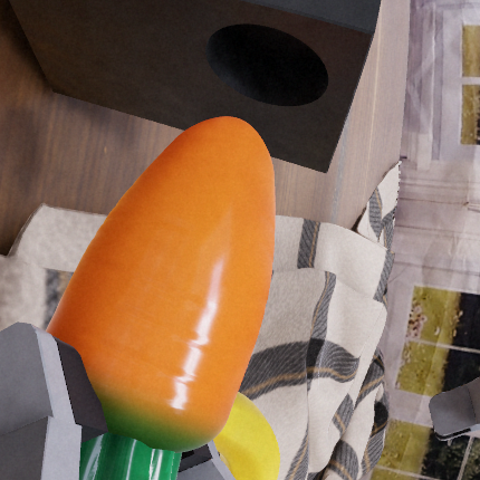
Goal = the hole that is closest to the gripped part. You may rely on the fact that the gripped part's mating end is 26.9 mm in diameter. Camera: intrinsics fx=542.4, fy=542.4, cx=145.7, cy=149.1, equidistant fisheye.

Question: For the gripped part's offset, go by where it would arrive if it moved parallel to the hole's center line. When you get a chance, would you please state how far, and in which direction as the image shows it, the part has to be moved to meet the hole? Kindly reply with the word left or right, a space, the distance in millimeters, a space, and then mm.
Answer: right 1.7 mm

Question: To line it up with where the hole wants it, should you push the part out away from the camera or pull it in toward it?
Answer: Pull in

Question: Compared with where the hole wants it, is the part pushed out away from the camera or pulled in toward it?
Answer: Pushed out

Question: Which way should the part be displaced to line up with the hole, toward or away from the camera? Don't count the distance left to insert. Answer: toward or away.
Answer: toward
